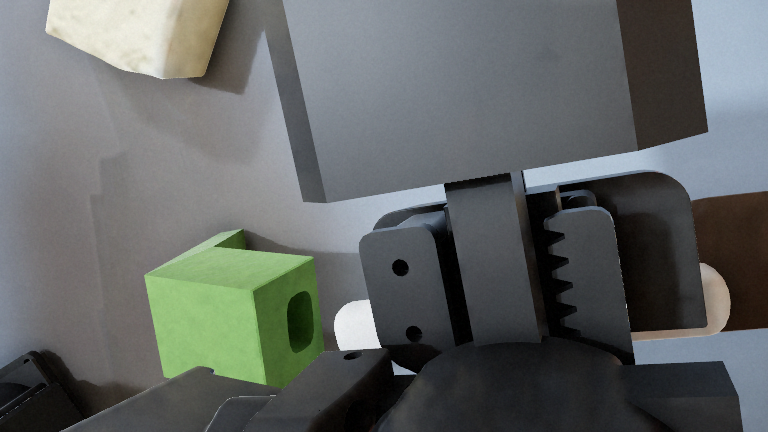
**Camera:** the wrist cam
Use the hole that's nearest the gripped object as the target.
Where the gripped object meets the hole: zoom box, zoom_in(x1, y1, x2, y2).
zoom_in(250, 280, 400, 430)
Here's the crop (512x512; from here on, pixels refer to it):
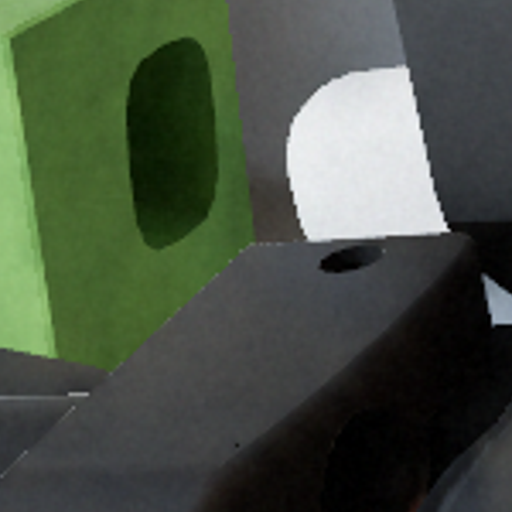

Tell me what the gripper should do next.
Tilt the gripped object's rear end 14 degrees toward the bottom of the picture and 6 degrees toward the viewer, pivoting on its leading end. Move the gripped object 1.8 mm toward the top of the picture and 6.8 mm toward the viewer. Then guide it straight in.
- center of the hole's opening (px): [173, 142]
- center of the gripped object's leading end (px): [299, 182]
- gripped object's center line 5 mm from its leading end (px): [345, 178]
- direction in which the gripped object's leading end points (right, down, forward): [-0.93, 0.15, 0.33]
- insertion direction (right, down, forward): [-0.87, -0.05, 0.48]
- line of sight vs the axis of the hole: 54 degrees
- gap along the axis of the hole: 11.1 mm
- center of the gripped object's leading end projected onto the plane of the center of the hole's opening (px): [208, 167]
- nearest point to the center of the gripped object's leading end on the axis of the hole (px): [265, 158]
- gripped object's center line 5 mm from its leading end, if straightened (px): [341, 190]
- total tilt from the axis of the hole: 15 degrees
